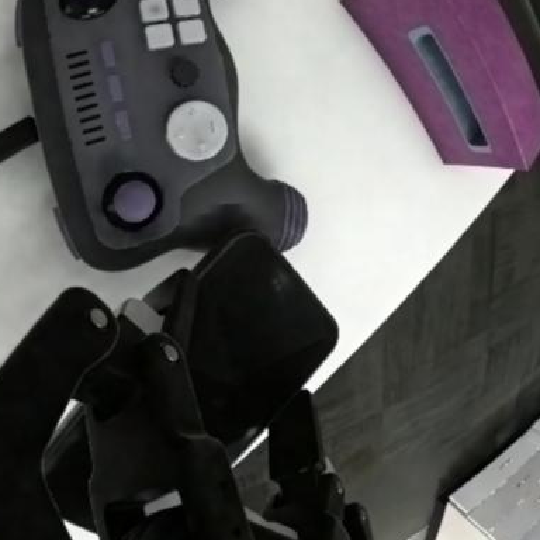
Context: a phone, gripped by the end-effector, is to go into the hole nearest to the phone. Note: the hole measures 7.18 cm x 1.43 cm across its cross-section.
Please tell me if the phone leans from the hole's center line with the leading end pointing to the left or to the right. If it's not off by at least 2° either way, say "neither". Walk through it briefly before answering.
Leading end at (299, 279)
50 mm back along its center line: (214, 376)
If it were straight, that would be at (213, 374)
The difference has a component of 1.5 px to the right
At about 2.6 px/mm, that's 1.5 / 2.6 = 0.6 mm
Its rear end leans asin(0.6 / 50) = 1° that way, so its leading end points to the left
Answer: neither
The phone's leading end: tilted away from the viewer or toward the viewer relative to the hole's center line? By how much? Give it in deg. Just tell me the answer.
away, 6°
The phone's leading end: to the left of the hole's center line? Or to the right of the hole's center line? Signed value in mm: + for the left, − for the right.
-5.6
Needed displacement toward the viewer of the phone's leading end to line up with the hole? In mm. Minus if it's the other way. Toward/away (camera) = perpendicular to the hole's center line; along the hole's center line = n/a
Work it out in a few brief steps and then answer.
Leading end at (299, 279), hole at (453, 92)
Gap along the axis ≈ 138.8 mm
Pushed straight in, it lands at (467, 93)
Its miss has a component of 9.2 px toward the viewer
Scale that way ≈ 1.25 px/mm
Offset = 9.2 / 1.25 = 7.4 mm
Answer: -7.4
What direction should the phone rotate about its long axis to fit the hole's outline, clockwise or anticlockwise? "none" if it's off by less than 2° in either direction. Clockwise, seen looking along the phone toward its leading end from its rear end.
none
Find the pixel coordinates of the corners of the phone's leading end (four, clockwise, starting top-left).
(249, 225), (260, 226), (342, 327), (329, 322)
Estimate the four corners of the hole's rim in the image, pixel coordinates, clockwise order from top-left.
(411, 39), (431, 33), (488, 146), (469, 145)
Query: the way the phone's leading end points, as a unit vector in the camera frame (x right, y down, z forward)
[0.66, -0.75, 0.09]
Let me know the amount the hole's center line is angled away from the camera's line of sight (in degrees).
43°
